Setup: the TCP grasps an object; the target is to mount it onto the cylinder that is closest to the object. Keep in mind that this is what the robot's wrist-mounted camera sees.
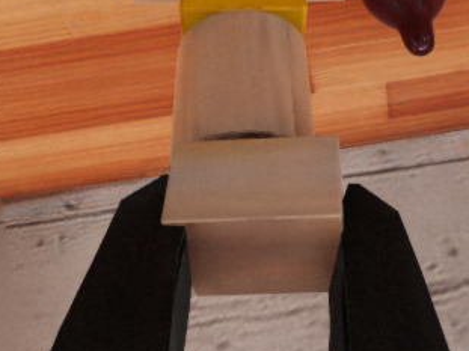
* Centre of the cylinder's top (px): [244, 173]
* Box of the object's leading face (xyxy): [174, 133, 346, 219]
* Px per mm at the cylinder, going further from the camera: 2.6
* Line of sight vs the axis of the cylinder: 61°
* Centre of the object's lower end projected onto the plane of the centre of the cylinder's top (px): [265, 168]
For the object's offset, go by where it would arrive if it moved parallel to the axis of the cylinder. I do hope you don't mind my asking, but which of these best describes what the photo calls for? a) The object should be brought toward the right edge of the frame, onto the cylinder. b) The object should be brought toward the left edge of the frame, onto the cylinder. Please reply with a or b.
b
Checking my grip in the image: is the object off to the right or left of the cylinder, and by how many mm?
Right, 4 mm
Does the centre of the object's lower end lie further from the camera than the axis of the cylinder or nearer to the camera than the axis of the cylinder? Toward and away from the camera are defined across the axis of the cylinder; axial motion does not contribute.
Nearer
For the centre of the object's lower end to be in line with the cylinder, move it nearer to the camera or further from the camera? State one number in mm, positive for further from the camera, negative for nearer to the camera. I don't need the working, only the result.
2
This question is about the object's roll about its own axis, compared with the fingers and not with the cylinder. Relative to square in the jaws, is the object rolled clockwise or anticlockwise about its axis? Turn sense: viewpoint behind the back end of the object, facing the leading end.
Anticlockwise
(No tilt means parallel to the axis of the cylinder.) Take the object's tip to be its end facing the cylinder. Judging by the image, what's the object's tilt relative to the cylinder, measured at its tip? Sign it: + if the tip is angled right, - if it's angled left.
5°
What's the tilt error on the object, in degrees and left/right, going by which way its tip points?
5° right
